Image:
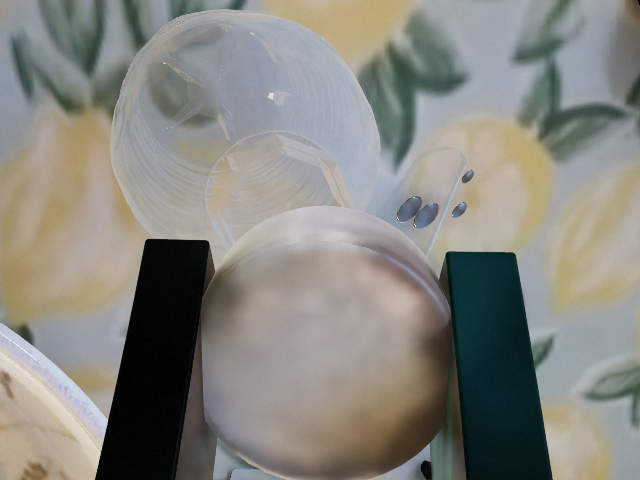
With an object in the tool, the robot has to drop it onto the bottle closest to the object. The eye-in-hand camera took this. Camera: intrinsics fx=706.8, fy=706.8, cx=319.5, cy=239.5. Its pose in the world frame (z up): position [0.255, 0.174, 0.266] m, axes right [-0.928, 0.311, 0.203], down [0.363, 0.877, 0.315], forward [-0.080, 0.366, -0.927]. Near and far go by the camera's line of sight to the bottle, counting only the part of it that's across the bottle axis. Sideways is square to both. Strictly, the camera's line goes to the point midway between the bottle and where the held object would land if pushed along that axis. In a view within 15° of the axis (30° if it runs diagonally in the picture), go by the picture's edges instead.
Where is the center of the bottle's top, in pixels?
(286, 217)

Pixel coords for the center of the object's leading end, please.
(326, 317)

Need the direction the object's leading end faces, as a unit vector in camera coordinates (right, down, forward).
[0.02, -0.30, 0.95]

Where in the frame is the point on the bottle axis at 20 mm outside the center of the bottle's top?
(310, 261)

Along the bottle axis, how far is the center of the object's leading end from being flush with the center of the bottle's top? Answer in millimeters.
30.8 mm

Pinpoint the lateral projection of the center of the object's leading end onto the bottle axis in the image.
(327, 292)

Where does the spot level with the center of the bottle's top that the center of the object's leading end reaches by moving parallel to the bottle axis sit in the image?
(285, 237)

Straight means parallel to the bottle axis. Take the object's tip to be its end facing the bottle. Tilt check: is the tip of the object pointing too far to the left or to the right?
right

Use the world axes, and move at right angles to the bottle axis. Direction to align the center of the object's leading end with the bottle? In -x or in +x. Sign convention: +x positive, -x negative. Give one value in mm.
-1.2

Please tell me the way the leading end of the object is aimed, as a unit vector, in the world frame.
[-0.20, 0.10, -0.97]

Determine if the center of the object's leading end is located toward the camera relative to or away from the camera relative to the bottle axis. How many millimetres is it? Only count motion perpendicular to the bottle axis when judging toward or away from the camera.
away, 2.8 mm

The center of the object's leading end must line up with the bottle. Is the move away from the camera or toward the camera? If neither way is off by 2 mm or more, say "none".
toward

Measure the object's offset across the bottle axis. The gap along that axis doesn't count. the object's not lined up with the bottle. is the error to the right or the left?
to the left

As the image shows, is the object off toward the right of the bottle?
No

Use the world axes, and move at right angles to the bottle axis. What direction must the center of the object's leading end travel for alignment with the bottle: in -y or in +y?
-y

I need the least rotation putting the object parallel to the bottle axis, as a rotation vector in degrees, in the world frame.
[-6, -12, 0]

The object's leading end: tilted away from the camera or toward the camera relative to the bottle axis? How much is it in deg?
away, 7.0°

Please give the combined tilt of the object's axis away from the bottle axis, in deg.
12.9°
